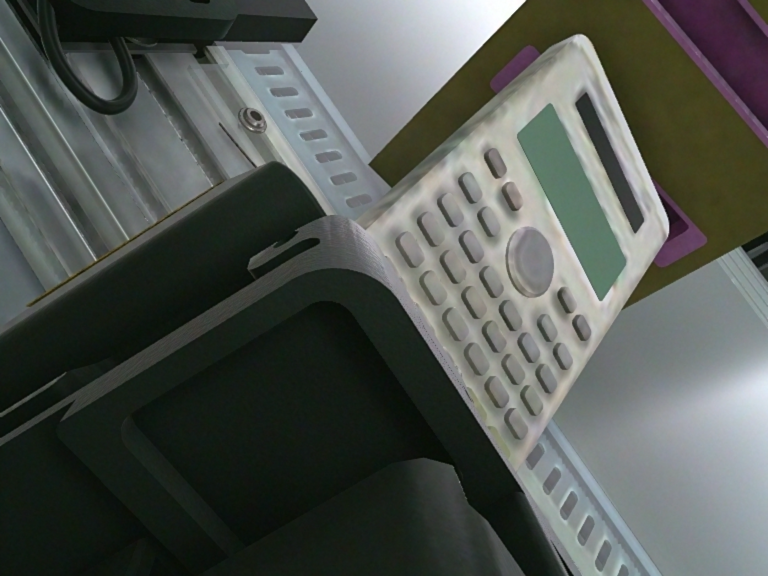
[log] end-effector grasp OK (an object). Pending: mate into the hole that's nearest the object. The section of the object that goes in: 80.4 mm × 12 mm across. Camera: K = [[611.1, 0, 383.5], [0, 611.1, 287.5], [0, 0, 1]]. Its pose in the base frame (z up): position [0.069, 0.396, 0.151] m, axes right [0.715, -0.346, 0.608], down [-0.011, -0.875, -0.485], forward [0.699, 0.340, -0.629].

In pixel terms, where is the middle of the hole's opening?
(599, 163)
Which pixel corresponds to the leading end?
(617, 138)
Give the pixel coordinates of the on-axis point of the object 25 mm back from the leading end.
(588, 173)
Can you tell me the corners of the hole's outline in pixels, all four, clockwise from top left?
(506, 97), (542, 64), (691, 228), (650, 251)
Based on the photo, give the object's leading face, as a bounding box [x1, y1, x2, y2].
[559, 33, 672, 228]
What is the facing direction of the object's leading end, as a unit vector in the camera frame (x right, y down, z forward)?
[0.59, -0.60, 0.54]
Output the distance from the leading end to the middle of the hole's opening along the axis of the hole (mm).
11 mm
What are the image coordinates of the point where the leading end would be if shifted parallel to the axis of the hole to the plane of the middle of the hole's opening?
(619, 127)
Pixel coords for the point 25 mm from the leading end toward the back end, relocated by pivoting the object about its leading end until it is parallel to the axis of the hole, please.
(613, 166)
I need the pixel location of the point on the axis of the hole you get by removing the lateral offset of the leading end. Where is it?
(597, 175)
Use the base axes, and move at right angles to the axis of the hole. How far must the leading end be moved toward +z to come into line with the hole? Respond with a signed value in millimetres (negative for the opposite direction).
-14
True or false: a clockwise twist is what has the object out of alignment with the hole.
True
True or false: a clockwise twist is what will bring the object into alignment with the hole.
False
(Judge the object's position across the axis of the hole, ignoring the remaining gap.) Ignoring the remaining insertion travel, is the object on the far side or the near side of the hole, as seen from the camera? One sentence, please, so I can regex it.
It is on the near side.
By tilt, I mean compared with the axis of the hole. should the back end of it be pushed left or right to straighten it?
right
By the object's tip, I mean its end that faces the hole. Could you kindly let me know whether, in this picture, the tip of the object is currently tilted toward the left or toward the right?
The tip is tilted toward the right.
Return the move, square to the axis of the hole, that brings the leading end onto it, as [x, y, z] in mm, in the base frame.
[4.1, -5.2, -13.9]
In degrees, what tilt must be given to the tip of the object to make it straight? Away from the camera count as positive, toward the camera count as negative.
+9°
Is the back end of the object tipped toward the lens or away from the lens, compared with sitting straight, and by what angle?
Away from the lens, 9°
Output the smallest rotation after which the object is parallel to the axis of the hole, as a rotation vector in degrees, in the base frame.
[-11, 14, 7]
